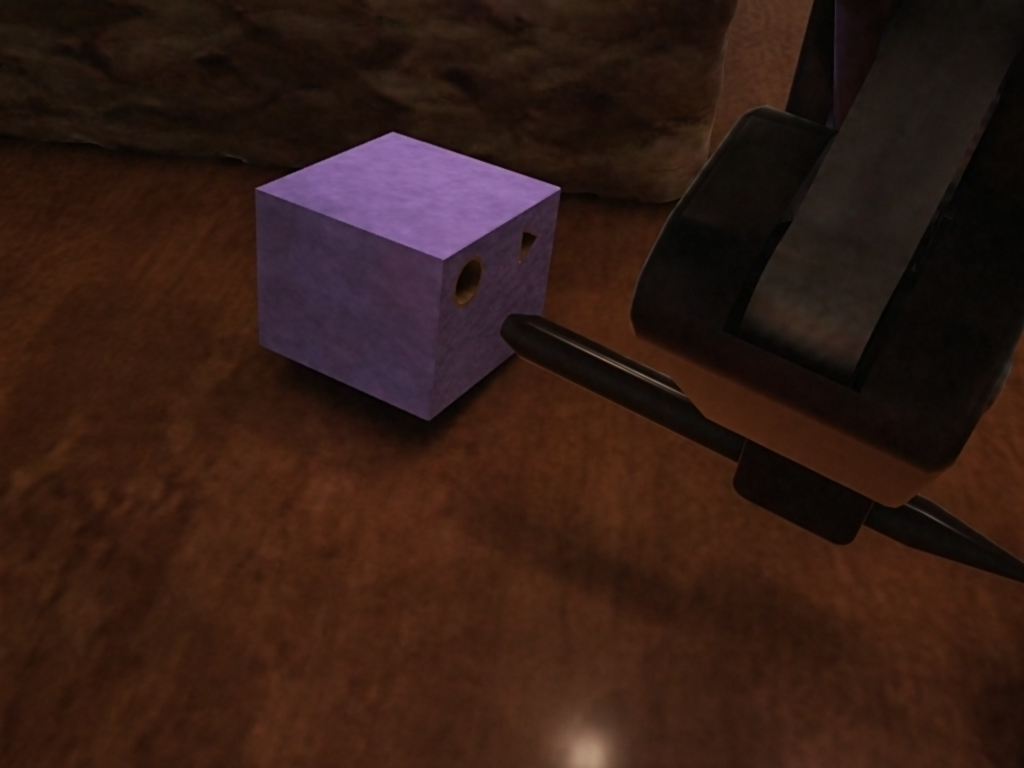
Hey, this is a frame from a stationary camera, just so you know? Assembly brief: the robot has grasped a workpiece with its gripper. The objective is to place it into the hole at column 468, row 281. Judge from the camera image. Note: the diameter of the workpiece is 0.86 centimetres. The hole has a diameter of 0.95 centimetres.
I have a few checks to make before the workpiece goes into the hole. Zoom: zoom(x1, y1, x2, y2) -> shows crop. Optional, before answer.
zoom(320, 120, 670, 470)
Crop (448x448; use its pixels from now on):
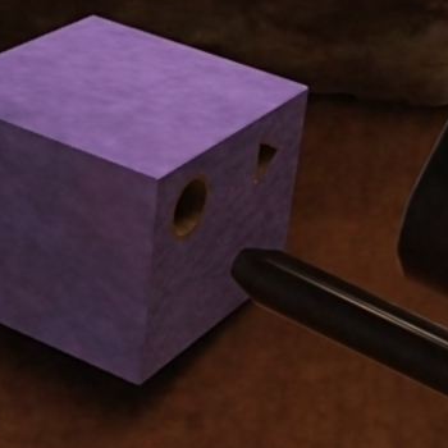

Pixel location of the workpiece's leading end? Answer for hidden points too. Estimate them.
[239, 263]

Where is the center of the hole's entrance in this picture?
[189, 207]

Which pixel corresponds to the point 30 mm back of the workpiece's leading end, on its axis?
[416, 348]

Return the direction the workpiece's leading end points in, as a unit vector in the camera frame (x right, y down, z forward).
[-0.84, -0.42, 0.34]

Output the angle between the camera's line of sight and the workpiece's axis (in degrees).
69°

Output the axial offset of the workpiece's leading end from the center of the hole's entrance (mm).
14.6 mm

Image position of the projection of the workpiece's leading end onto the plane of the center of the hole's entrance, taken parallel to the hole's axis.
[159, 231]

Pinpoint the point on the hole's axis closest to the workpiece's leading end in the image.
[269, 237]

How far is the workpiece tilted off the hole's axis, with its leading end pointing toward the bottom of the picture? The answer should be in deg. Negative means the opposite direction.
-4

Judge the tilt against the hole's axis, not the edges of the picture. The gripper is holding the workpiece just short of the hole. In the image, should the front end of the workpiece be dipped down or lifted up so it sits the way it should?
down

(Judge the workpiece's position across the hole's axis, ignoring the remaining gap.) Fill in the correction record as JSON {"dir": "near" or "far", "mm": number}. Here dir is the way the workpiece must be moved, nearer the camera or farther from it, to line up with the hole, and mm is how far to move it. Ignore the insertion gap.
{"dir": "far", "mm": 7.0}

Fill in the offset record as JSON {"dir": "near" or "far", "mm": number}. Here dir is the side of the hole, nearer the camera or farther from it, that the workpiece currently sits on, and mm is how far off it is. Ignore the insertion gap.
{"dir": "near", "mm": 7.0}

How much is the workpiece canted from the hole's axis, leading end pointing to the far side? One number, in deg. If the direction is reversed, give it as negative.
-2

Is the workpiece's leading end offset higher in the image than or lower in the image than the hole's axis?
Lower

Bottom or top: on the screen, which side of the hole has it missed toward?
bottom
